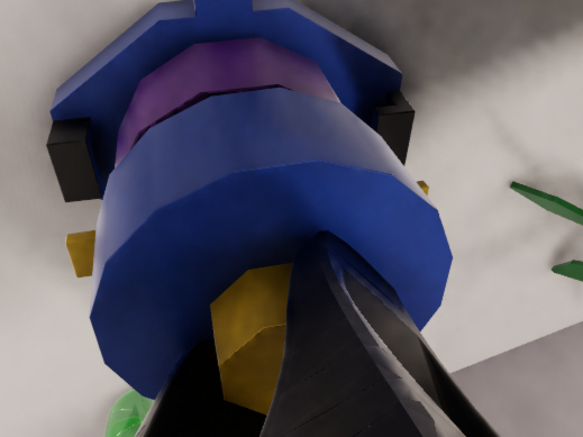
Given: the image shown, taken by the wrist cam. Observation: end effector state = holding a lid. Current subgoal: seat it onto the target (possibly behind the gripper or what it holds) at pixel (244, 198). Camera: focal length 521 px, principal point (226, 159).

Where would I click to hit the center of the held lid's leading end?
(251, 223)
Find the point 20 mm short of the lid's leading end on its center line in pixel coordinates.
(270, 287)
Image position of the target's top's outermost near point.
(222, 87)
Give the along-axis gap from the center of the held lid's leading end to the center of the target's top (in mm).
6.4
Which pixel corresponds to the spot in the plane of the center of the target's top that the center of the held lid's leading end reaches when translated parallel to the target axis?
(247, 205)
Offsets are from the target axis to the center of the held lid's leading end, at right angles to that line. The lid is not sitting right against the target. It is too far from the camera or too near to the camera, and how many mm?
Too far from the camera, by 2.7 mm.
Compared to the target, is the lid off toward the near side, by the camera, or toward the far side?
Toward the far side, 2.7 mm.
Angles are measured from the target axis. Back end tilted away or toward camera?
toward
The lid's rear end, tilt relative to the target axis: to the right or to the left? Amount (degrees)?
3 degrees right
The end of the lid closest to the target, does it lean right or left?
It leans left.
